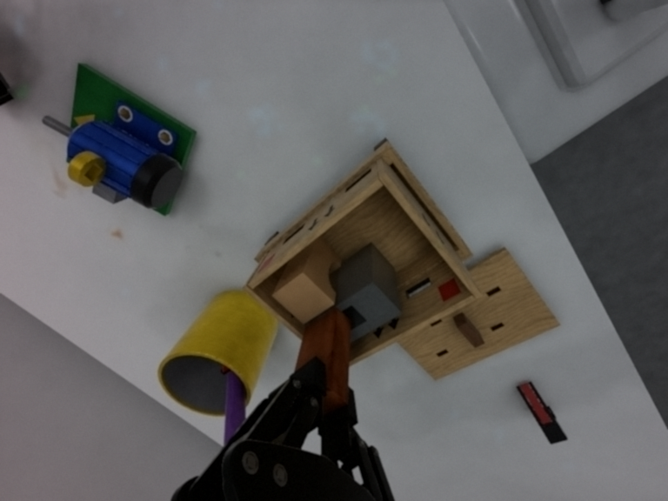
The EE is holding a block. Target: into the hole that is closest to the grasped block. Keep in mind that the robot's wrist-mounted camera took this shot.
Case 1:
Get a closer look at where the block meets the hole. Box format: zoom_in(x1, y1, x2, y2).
zoom_in(250, 270, 380, 400)
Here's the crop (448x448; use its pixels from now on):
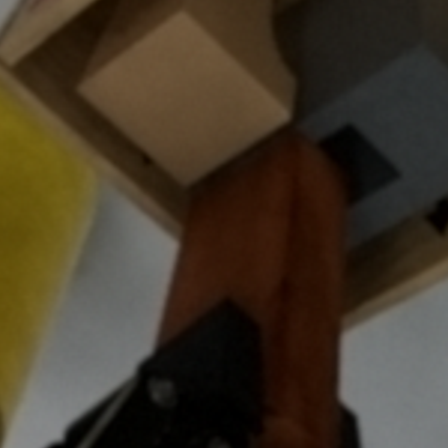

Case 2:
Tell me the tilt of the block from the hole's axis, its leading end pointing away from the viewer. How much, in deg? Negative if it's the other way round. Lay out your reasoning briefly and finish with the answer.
If it were straight, the block would be seen about 42° from end-on
It's seen about 41° from end-on
Its back end leans 42 - 41 = 1° toward the viewer, so its leading end points away from the viewer
Answer: +1

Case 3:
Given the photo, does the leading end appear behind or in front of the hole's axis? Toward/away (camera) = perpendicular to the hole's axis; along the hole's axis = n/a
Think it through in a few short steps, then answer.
Leading end at [268, 187], hole at [318, 185]
Gap along the axis ≈ 1.1 mm
Pushed straight in, it lands at [268, 183]
Its miss has a component of 5.7 px away from the viewer
Scale that way ≈ 3.97 px/mm
Offset = 5.7 / 3.97 = 1.4 mm
Answer: behind

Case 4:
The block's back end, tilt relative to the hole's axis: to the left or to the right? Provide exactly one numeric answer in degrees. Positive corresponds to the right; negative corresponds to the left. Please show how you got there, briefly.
Leading end at [268, 187]
20 mm back along its center line: [256, 264]
If it were straight, that would be at [254, 265]
The difference has a component of 2.5 px to the right
At about 5.72 px/mm, that's 2.5 / 5.72 = 0.4 mm
Its back end leans asin(0.4 / 20) = 1° that way, so its leading end points to the left
Answer: +1

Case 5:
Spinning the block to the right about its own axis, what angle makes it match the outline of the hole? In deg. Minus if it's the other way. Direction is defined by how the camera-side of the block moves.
-1

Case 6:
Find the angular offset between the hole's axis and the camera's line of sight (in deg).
42 degrees

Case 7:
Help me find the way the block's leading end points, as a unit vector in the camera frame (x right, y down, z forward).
[0.08, -0.45, 0.89]

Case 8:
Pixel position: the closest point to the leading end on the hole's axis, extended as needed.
[317, 188]

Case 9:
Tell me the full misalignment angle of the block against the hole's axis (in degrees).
2 degrees
